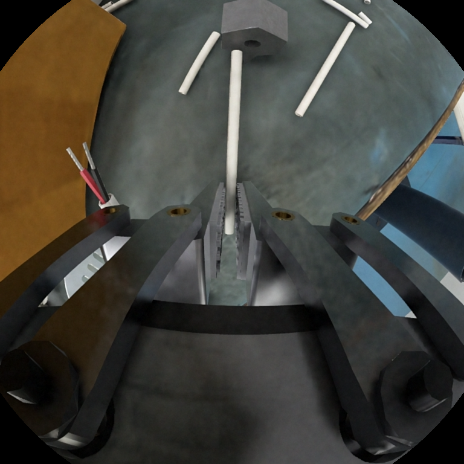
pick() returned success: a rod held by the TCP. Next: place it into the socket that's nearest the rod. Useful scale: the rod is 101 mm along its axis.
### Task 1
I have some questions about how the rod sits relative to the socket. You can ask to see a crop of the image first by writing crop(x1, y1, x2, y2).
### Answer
crop(200, 20, 300, 120)
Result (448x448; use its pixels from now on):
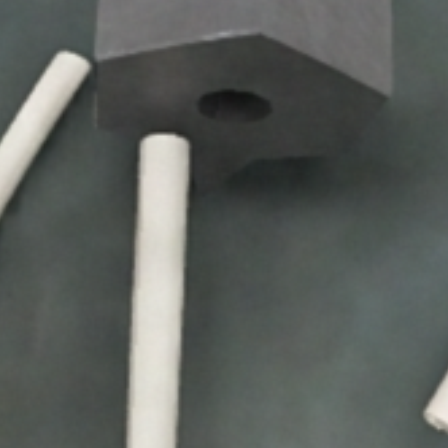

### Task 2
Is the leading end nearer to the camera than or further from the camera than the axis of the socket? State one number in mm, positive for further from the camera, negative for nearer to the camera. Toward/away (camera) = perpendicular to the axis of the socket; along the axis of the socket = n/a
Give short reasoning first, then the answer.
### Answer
Leading end at (165, 143), socket at (233, 107)
Gap along the axis ≈ 4.1 mm
Pushed straight in, it lands at (166, 115)
Its miss has a component of 12.3 px further from the camera
Scale that way ≈ 3.77 px/mm
Offset = 12.3 / 3.77 = 3.3 mm
Final answer: +3.3

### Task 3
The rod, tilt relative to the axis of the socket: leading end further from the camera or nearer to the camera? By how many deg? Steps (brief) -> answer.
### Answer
Leading end at (165, 143)
30 mm back along its center line: (154, 378)
If it were straight, that would be at (152, 376)
The difference has a component of 1.3 px further from the camera
At about 1.69 px/mm, that's 1.3 / 1.69 = 0.8 mm
Its tail end leans asin(0.8 / 30) = 2° that way, so its leading end points nearer to the camera
Final answer: 2° nearer

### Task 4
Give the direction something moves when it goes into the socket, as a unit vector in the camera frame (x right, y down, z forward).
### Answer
[0.05, -0.89, -0.44]

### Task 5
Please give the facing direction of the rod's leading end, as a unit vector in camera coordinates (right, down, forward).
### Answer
[0.04, -0.88, -0.47]

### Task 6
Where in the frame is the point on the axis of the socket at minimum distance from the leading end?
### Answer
(232, 135)
